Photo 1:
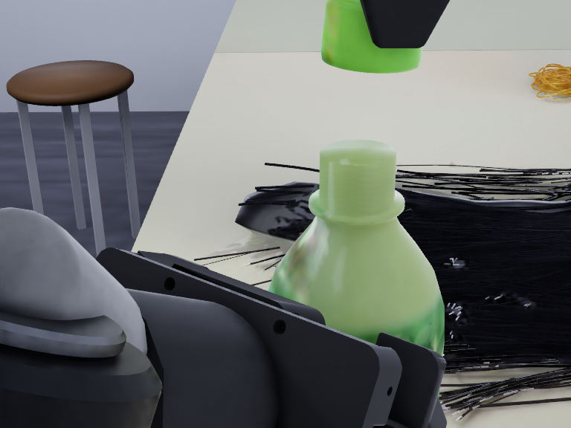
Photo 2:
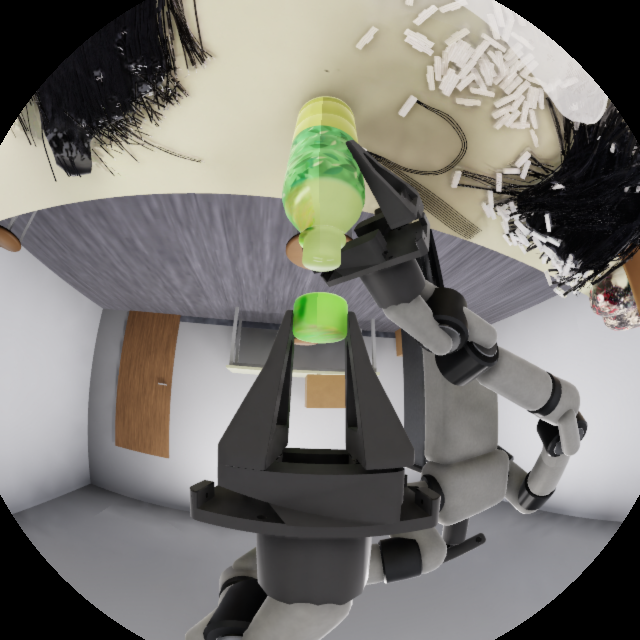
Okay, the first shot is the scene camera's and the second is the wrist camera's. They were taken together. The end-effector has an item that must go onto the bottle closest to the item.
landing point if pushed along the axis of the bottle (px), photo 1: [368, 151]
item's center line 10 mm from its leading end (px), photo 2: [320, 320]
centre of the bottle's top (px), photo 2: [321, 262]

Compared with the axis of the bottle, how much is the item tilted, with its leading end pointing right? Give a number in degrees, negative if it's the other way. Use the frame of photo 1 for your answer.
-3
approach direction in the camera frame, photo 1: [0.02, 0.90, 0.43]
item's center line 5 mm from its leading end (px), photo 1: [371, 44]
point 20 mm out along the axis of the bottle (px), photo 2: [321, 291]
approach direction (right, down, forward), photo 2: [0.02, -0.95, 0.31]

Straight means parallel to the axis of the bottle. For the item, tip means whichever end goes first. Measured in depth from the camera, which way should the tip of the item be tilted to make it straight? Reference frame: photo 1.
Away from the camera
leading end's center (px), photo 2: [320, 304]
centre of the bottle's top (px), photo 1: [358, 152]

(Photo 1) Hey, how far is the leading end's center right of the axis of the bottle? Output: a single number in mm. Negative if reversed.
3.2

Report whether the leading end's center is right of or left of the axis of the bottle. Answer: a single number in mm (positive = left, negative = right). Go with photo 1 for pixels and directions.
-3.2
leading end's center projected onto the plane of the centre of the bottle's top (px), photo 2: [321, 259]
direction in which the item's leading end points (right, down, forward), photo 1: [-0.04, 0.91, 0.41]
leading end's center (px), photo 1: [370, 60]
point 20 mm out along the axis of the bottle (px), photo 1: [359, 91]

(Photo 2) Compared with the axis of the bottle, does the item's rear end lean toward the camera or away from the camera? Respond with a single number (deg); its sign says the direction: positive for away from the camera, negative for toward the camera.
-4

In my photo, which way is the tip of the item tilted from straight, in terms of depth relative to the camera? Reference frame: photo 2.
Away from the camera
